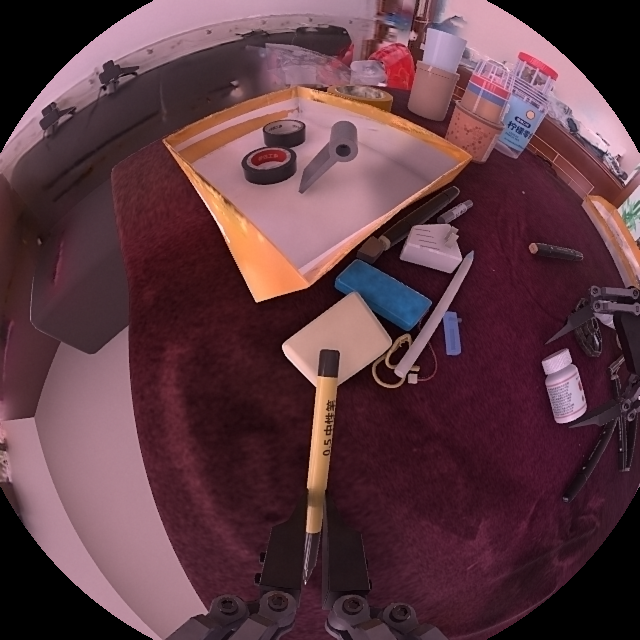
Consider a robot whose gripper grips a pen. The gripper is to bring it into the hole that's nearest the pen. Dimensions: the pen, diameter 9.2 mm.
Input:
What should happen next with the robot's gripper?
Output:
Tilt the pen's back end 13° nearer to the camera, pivoting on its leading end. Then slide it straight in.
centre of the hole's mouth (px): (343, 150)
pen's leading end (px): (330, 350)
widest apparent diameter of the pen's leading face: 20 px
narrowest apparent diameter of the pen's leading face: 1 px
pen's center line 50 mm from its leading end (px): (320, 456)
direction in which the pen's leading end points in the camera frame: [0.09, -0.98, 0.17]
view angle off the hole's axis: 28°
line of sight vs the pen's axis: 87°
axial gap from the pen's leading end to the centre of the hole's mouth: 170 mm
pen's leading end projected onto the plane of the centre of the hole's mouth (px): (343, 150)
